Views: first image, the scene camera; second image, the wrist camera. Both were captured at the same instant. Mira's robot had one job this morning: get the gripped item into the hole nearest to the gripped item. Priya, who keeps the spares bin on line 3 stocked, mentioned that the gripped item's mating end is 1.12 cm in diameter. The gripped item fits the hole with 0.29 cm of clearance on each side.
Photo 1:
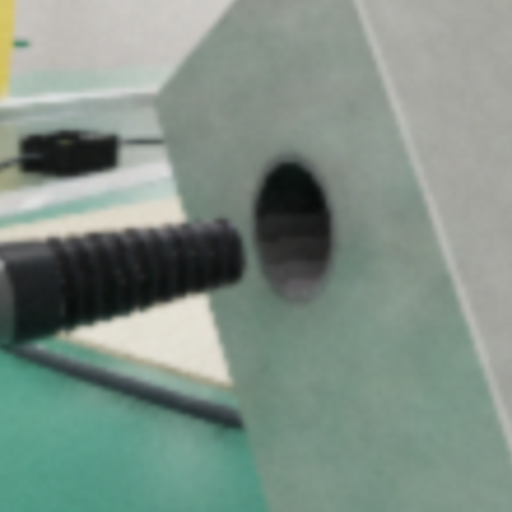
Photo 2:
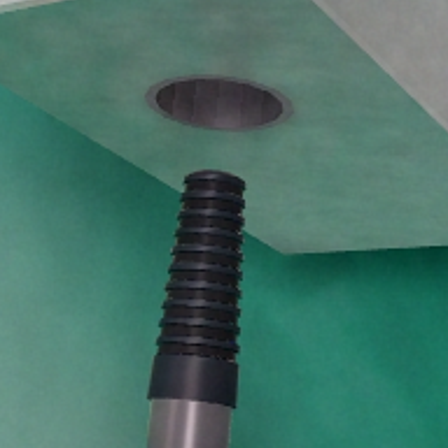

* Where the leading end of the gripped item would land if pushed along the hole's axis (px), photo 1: (293, 244)
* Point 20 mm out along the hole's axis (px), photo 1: (154, 241)
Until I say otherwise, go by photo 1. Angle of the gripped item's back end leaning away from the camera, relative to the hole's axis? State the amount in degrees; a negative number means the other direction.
+1
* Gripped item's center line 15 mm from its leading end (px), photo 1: (124, 271)
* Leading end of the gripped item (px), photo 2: (215, 175)
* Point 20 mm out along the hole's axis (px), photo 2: (203, 246)
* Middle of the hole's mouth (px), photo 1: (291, 228)
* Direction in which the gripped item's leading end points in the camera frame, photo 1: [0.80, -0.16, 0.58]
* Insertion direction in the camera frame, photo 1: [0.80, -0.08, 0.59]
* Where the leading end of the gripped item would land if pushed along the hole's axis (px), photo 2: (222, 110)
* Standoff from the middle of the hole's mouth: 9.3 mm
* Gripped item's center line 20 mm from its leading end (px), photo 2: (200, 321)
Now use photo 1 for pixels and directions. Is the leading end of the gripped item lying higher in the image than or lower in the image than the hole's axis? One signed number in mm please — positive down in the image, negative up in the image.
+2.0
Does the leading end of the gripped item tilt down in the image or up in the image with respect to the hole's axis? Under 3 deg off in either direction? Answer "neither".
Up
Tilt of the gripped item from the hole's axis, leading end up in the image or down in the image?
Up
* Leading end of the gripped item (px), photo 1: (232, 250)
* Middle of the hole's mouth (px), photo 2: (219, 104)
